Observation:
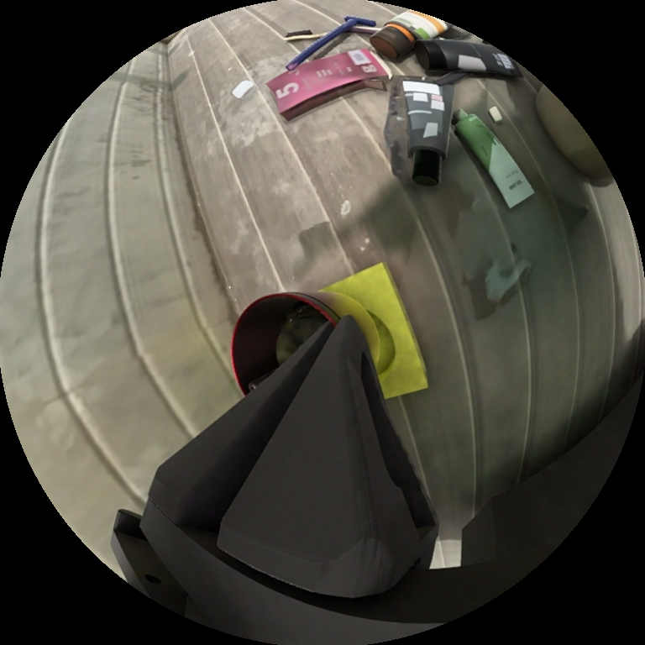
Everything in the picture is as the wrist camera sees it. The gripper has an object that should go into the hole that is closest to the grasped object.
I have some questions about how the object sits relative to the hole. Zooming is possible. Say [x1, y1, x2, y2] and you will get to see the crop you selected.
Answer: [240, 250, 470, 480]
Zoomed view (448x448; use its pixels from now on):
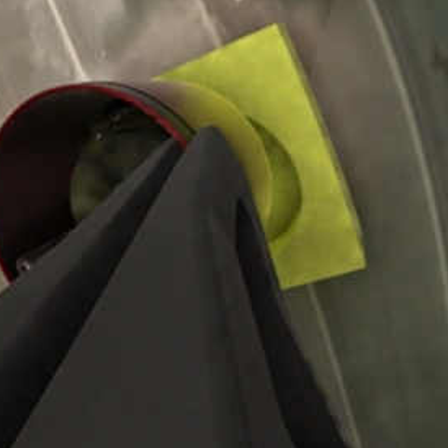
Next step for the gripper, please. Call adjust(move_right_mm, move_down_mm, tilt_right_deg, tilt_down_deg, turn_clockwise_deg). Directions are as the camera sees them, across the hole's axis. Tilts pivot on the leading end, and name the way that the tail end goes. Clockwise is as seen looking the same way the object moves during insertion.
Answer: adjust(8.1, 12.5, 4, 8, 0)
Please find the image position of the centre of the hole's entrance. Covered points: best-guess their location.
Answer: [209, 196]
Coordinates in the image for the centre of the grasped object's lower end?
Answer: [171, 183]
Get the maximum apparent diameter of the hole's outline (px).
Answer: 181 px
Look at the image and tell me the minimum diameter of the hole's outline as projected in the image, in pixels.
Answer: 162 px
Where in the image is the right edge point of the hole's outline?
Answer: [301, 209]
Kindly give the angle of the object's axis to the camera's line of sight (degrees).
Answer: 27°
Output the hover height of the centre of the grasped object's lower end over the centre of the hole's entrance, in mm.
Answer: 21 mm
